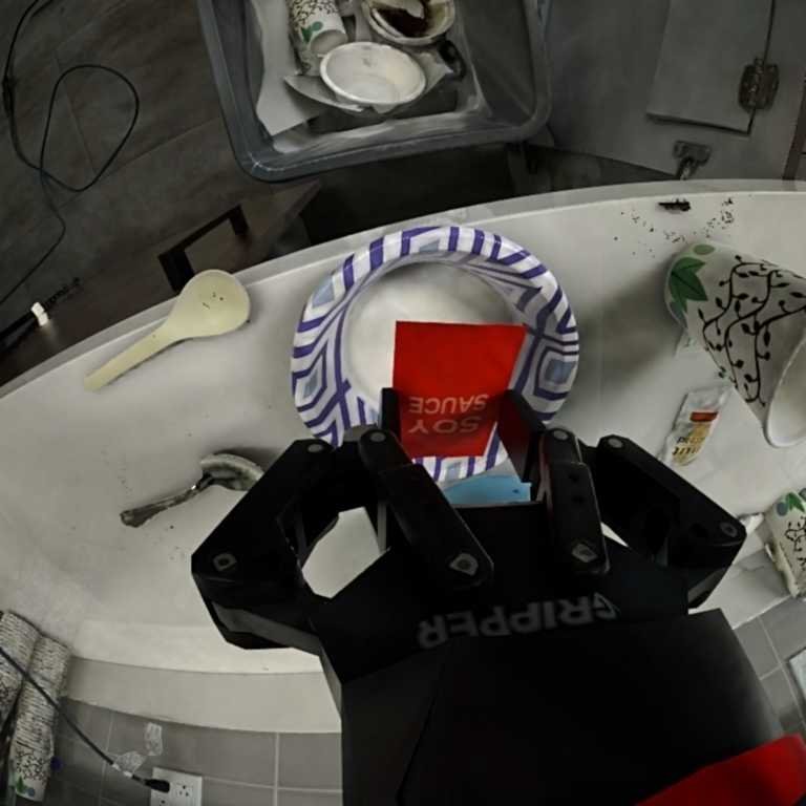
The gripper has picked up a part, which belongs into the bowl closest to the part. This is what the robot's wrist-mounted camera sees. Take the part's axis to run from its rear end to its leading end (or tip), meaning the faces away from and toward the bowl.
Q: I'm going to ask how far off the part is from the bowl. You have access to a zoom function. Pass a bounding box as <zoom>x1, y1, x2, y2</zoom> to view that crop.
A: <zoom>220, 110, 660, 550</zoom>
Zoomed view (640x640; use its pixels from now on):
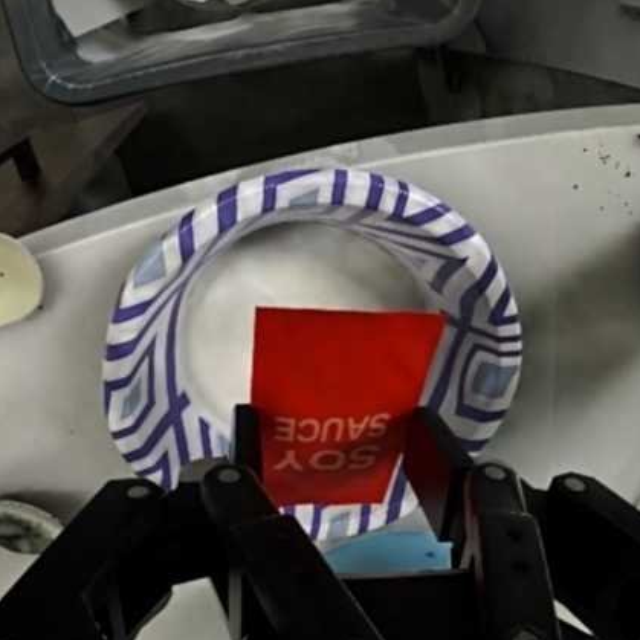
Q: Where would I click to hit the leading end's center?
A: [331, 424]
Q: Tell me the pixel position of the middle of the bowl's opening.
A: [321, 391]
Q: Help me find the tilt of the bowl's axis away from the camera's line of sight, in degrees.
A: 35
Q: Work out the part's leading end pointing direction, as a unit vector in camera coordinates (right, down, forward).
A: [-0.04, -0.78, 0.63]
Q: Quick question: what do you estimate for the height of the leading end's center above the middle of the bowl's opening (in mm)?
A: 34.2
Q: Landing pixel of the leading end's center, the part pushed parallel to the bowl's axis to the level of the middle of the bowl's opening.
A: [314, 363]
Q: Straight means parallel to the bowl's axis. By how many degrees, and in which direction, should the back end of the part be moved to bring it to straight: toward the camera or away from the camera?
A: 14°, toward the camera
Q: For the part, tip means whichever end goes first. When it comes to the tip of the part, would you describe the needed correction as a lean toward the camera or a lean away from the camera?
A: Away
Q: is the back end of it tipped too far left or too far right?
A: left
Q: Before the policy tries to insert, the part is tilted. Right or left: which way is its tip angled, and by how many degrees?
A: Right, 6 degrees
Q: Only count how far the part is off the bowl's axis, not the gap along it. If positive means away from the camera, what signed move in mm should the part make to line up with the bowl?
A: +11.7 mm
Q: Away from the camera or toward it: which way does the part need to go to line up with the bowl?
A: away
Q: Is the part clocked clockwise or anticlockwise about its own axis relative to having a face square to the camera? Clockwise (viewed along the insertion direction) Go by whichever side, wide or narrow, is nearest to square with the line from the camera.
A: clockwise
